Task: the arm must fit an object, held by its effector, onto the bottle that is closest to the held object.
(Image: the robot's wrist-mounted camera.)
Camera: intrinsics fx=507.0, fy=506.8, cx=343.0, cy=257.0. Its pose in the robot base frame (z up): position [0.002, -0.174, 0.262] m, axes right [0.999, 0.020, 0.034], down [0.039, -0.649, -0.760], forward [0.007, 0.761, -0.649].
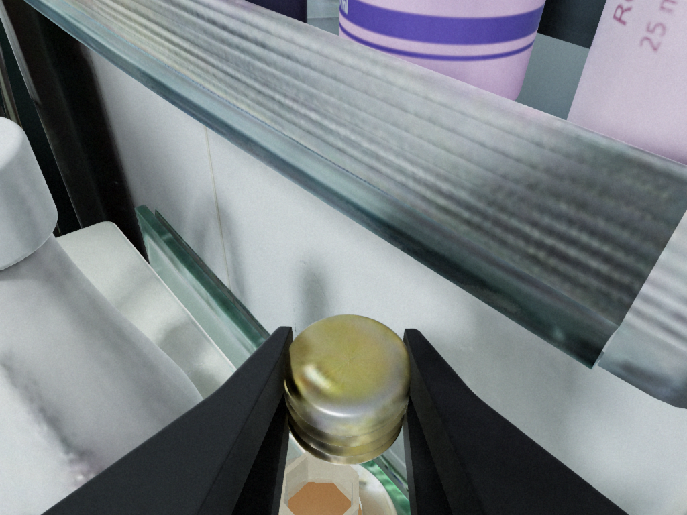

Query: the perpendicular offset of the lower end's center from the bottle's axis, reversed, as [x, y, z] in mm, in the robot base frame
[-5.4, -6.1, 0.0]
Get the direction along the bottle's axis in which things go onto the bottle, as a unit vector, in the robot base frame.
[0.00, 0.00, -1.00]
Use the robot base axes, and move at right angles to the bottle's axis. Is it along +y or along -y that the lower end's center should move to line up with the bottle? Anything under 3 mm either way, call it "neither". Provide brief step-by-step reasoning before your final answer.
Move right ≈ -5.5 mm, along [1.00, 0.01, 0.00]
Move farther from the camera ≈ -6.0 mm, along [-0.01, 1.00, 0.00]
y: -5.5 × 0.01 + -6.0 × 1.0 = -6.1 mm
Answer: -y
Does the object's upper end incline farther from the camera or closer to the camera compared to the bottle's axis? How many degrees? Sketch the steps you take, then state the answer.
If it were straight, the object would be seen about 33° from end-on
It's seen about 29° from end-on
Its upper end leans 33 - 29 = 4° closer to the camera, so its lower end points farther from the camera
Answer: Closer, 4 deg
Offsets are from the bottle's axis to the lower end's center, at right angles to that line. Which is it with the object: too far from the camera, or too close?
Too far from the camera, 6.0 mm.
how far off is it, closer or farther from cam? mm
farther, 6.0 mm
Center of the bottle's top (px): (318, 489)
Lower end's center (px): (345, 406)
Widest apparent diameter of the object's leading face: 118 px
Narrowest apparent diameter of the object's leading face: 107 px
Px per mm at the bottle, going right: 4.1
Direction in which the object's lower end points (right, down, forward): [-0.02, 0.71, 0.70]
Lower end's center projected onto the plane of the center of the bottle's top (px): (341, 466)
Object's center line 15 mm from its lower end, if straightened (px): (347, 364)
